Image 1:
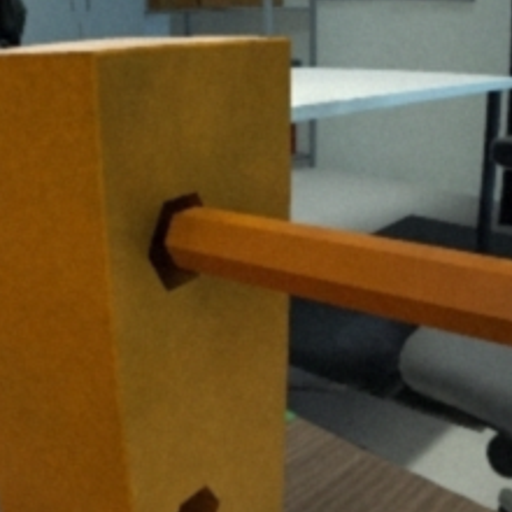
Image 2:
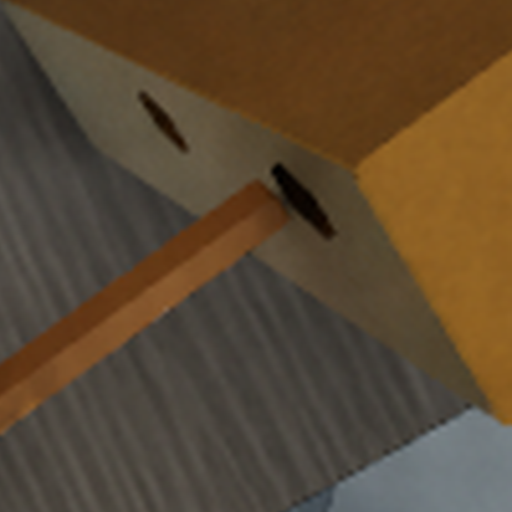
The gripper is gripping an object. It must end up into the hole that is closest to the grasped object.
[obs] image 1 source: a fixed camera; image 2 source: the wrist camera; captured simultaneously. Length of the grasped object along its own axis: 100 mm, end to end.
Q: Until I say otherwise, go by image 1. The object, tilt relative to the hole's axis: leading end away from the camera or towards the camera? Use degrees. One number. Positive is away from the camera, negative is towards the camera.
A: +3

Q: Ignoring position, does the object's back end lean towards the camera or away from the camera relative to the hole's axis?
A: towards

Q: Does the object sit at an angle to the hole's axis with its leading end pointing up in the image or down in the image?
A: down

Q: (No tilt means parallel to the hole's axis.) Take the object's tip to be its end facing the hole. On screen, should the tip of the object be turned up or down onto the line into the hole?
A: up

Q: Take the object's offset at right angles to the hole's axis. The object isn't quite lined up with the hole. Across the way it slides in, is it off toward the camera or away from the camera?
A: toward

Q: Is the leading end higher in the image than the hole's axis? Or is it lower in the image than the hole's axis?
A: higher
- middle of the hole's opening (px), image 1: (181, 241)
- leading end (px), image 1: (181, 235)
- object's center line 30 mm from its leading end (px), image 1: (420, 280)
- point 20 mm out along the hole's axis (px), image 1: (320, 275)
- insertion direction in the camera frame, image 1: [-0.77, -0.20, 0.60]
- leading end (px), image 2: (273, 199)
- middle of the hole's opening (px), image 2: (302, 201)
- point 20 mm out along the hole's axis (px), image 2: (171, 298)
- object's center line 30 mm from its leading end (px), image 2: (74, 347)
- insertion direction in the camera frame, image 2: [0.81, -0.59, 0.02]
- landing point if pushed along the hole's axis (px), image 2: (296, 182)
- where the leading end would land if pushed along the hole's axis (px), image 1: (160, 230)

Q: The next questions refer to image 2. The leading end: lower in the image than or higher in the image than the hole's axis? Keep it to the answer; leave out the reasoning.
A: higher

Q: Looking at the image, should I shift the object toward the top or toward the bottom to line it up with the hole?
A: Shift it toward the bottom of the image.

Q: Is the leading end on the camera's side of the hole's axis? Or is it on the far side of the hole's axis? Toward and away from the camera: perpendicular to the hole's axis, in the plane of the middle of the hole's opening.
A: camera's side
